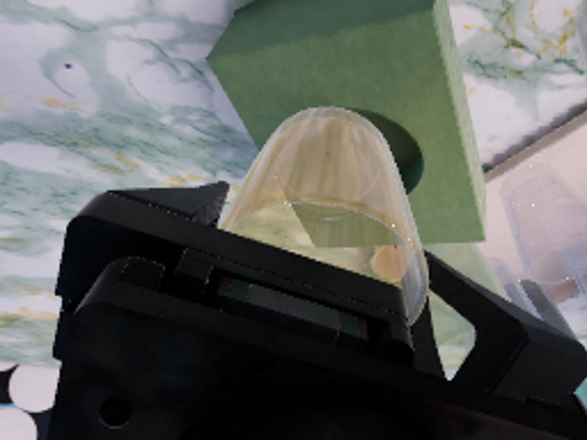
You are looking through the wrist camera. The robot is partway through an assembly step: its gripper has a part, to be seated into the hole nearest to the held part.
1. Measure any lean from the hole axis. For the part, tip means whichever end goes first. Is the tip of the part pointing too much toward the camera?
No

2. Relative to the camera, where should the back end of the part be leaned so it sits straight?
Away from the camera
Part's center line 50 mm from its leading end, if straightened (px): (302, 248)
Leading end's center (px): (328, 159)
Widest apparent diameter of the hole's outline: 137 px
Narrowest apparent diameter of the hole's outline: 95 px
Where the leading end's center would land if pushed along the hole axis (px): (334, 140)
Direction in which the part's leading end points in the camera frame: [0.06, -0.56, 0.82]
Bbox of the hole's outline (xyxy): [289, 108, 423, 206]

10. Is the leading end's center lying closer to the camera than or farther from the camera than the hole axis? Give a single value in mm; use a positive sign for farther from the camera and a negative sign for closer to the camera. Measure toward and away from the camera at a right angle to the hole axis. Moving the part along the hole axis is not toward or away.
-10.2

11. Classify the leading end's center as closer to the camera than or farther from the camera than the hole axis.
Closer
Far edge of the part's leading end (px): (318, 205)
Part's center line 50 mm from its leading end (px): (321, 231)
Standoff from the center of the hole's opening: 13.0 mm

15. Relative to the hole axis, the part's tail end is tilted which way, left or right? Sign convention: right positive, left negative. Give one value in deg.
6
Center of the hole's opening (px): (354, 161)
